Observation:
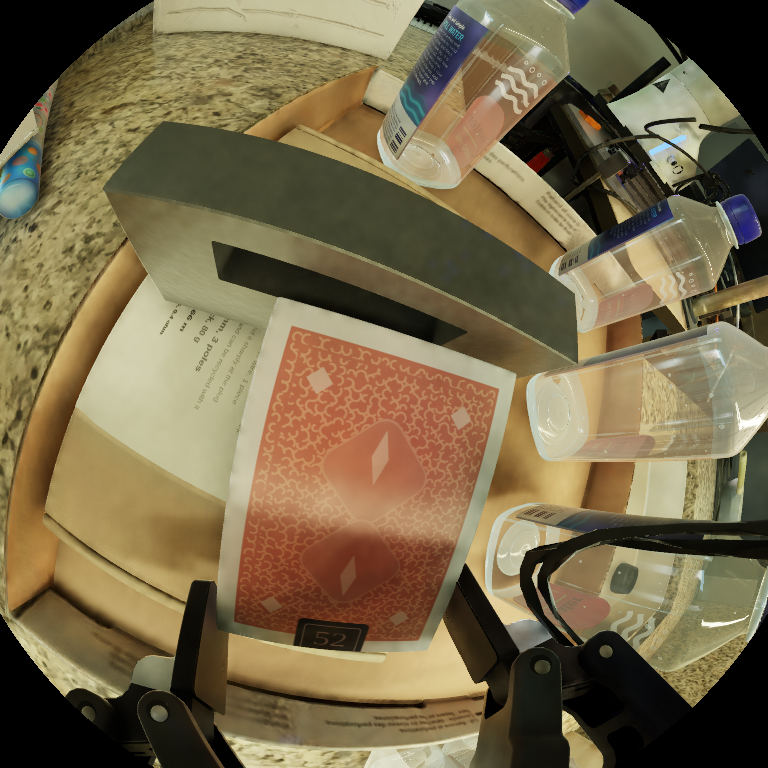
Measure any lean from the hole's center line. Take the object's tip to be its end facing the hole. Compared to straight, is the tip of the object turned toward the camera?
Yes
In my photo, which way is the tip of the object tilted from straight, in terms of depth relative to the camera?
Toward the camera
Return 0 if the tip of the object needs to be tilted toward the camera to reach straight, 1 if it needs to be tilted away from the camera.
1
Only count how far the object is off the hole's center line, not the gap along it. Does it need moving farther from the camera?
No.
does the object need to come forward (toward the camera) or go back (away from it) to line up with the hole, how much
forward, 6.0 mm
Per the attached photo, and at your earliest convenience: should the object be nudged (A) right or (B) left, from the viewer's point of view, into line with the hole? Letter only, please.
B
